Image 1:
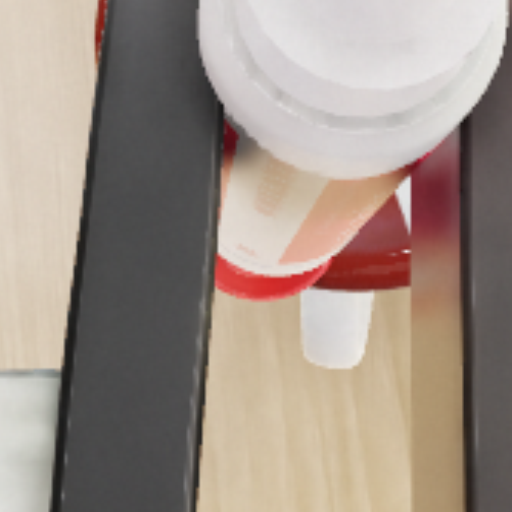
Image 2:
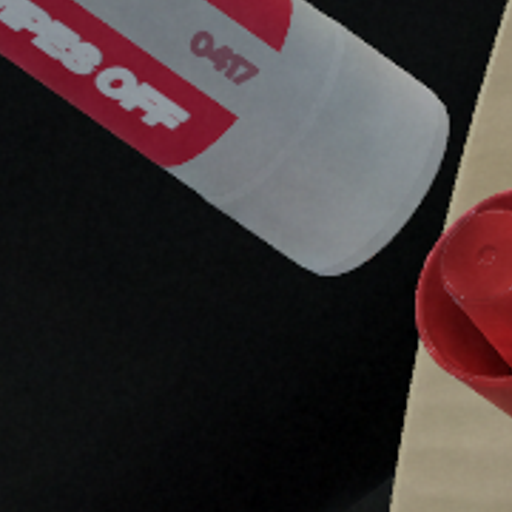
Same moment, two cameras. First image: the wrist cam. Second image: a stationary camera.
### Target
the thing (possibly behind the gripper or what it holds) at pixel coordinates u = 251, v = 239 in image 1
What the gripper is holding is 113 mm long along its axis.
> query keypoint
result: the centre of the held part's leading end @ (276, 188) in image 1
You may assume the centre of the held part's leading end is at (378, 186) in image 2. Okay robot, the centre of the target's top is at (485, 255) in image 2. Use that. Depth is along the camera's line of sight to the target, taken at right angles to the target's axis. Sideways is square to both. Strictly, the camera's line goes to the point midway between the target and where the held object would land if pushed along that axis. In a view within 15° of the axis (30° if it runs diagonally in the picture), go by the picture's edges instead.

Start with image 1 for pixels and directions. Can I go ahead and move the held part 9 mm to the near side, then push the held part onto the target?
Not yet. That move goes the wrong way. Tilt the held part's tail end 26° to the far side, pivoting on its leading end. Shift the held part 9 mm to the far side. Then guide it straight on.
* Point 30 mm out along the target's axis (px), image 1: (208, 349)
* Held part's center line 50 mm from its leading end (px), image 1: (306, 115)
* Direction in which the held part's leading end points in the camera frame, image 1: [-0.04, 0.29, 0.96]
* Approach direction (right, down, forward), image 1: [0.12, -0.13, 0.98]
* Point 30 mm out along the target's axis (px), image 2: (309, 89)
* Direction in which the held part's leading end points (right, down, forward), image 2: [0.77, 0.53, 0.36]
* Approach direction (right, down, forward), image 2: [0.52, 0.45, 0.73]
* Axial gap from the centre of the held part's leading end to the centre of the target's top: 6 mm
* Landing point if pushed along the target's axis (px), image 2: (413, 219)
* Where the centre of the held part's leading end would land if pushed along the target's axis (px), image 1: (283, 170)
